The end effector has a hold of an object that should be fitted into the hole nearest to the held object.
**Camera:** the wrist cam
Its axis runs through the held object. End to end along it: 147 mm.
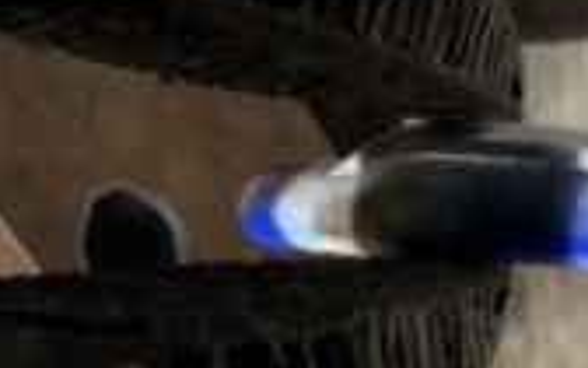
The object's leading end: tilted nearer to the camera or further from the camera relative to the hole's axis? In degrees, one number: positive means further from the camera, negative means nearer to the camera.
+11
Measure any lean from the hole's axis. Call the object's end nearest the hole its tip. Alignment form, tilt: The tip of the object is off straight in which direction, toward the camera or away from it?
The tip is off straight by 11° away from the camera.
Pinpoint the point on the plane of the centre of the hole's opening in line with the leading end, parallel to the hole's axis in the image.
(159, 245)
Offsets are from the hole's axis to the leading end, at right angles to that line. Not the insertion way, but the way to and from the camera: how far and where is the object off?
2.6 mm too far from the camera
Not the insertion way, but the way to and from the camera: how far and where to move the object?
2.6 mm closer to the camera
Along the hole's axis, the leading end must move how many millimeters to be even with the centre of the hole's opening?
19.0 mm
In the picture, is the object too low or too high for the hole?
It's too low in the picture.
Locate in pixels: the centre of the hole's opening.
(133, 242)
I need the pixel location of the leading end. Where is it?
(271, 202)
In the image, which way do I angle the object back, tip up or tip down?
Tip down
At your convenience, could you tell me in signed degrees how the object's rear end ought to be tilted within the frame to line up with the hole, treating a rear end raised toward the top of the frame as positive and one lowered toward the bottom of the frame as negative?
+13°
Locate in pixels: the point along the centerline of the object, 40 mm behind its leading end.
(516, 213)
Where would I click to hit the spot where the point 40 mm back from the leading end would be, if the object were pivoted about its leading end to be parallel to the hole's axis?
(544, 97)
